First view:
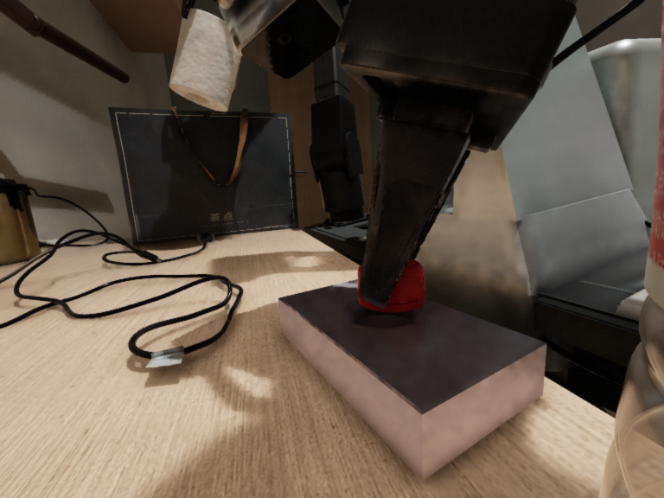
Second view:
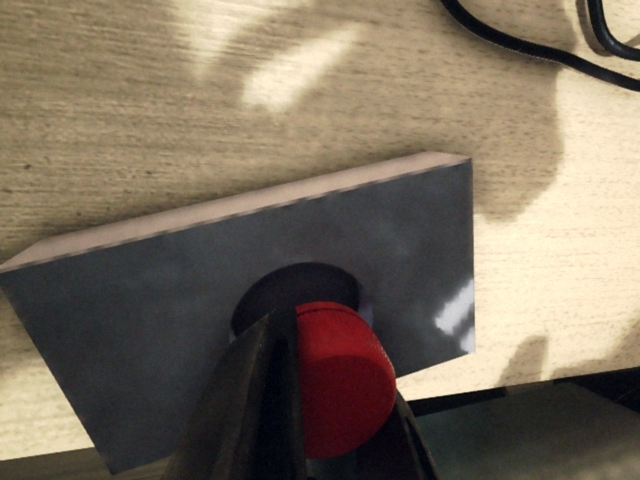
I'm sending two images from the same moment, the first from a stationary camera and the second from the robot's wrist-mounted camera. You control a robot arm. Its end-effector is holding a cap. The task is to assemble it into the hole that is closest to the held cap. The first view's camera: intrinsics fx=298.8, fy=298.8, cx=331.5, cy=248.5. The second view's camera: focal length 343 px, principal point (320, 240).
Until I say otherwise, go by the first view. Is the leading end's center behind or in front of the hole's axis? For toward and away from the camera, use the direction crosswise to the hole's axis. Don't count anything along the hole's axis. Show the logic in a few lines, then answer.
The first view: leading end at (391, 299), hole at (382, 310)
The second view: leading end at (314, 356), hole at (304, 329)
Let g be the gap along the axis, d the offset away from the first view's camera, and s the offset to the right in the first view
s ≈ 4.2 mm
In the first view it looks 4.9 mm out along the axis: 0.92 g + 0.39 d - 0.01 s = 4.9
In the second view it looks 0.1 mm across the axis (right is positive): 0.71 d - 0.7 s = 0.1
Solving: g = 3.6 mm, d = 4.3 mm
Answer: Behind
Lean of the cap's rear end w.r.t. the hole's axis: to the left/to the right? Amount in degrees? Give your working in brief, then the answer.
Leading end at (391, 299)
10 mm back along its center line: (390, 278)
If it were straight, that would be at (390, 278)
The difference has a component of 0.1 px to the left
At about 2.21 px/mm, that's 0.1 / 2.21 = 0.0 mm
Its rear end leans asin(0.0 / 10) = 0° that way
Answer: 0 deg
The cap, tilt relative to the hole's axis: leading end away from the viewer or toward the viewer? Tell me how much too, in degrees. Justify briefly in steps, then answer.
If it were straight, the cap would be seen about 69° from end-on
It's seen about 69° from end-on
Its rear end leans 69 - 69 = 0°
Answer: 0 deg
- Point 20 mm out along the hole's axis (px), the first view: (380, 267)
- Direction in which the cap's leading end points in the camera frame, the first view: [0.07, 0.98, 0.19]
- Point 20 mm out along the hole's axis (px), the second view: (324, 386)
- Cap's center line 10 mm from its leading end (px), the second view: (324, 385)
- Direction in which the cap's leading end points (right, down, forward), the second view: [-0.24, -0.31, 0.92]
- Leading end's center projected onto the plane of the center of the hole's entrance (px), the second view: (311, 348)
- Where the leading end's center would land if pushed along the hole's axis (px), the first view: (391, 306)
